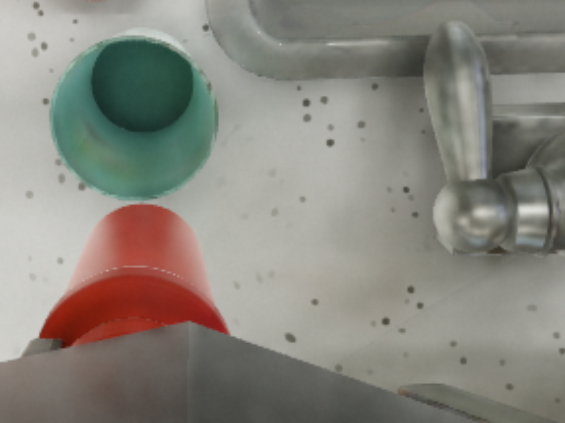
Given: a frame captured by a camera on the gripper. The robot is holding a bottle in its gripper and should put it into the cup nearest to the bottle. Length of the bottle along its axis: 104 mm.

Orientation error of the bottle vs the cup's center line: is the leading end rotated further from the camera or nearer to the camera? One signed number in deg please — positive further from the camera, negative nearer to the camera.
4

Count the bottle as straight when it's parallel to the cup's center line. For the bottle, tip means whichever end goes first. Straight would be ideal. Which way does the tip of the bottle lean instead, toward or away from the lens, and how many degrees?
Away from the lens, 4°

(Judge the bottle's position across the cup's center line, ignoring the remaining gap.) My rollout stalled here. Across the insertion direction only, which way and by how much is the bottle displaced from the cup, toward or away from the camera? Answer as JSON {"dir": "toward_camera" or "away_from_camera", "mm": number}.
{"dir": "away_from_camera", "mm": 29.7}

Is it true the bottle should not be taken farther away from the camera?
Yes
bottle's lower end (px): x=142, y=260
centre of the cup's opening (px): x=133, y=120
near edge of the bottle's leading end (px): x=151, y=202
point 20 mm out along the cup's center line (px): x=130, y=136
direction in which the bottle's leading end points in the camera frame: [-0.01, -0.20, 0.98]

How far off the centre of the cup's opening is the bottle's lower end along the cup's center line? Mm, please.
Hard to tell from nearly end-on: roughly 13 to 40 mm. A look from the side would help.
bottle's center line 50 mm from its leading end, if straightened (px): x=134, y=344
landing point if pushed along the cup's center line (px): x=146, y=222
